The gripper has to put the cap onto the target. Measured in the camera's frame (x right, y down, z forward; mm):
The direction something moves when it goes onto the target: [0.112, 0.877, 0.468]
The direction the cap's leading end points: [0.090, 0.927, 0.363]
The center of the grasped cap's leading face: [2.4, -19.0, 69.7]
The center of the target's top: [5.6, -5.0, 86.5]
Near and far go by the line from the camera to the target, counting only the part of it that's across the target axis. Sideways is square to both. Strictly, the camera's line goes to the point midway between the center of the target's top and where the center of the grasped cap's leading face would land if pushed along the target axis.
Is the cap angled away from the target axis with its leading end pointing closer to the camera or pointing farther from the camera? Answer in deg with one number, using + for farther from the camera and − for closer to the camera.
-7

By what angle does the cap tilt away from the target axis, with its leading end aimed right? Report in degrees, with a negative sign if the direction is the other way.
-1

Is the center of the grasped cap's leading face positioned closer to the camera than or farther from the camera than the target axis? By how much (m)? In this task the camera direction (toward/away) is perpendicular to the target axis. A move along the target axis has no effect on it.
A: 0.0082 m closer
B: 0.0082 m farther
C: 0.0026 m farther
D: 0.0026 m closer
A

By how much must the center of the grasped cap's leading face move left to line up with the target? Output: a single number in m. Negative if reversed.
-0.0008
